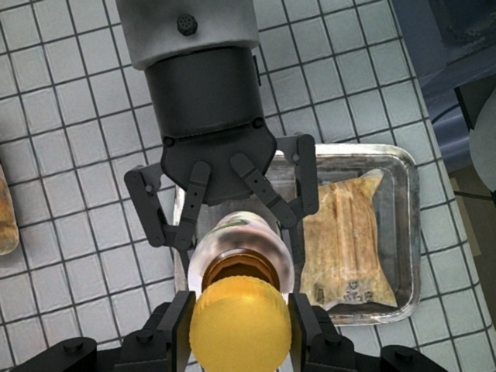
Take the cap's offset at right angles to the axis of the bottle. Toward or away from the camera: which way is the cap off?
Away from the camera
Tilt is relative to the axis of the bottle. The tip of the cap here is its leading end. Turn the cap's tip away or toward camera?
away
